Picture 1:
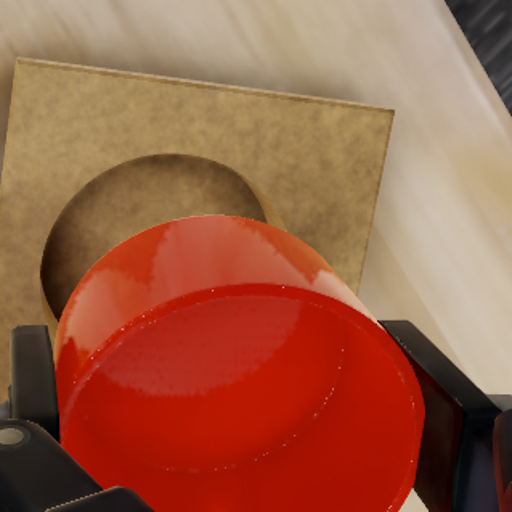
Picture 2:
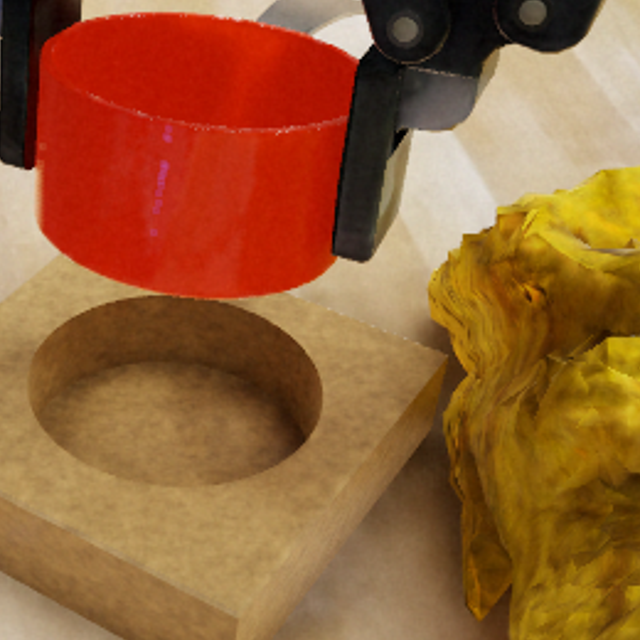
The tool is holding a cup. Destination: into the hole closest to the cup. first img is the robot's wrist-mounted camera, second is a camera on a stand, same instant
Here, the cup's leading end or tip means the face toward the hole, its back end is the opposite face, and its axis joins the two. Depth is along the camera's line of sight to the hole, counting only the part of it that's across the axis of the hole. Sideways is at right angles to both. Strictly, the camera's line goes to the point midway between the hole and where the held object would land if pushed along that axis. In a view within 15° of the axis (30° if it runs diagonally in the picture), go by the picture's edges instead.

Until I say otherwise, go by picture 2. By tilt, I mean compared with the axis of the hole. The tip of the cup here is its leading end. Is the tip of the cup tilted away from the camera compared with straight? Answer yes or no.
no
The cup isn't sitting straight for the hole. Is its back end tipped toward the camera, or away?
Away
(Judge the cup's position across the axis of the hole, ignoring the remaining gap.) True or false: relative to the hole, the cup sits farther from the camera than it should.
True
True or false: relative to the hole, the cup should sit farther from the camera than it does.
False
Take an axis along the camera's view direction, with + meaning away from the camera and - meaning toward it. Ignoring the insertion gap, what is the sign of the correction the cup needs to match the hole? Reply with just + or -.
-
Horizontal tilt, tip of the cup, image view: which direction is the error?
Left
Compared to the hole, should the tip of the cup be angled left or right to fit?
Right.
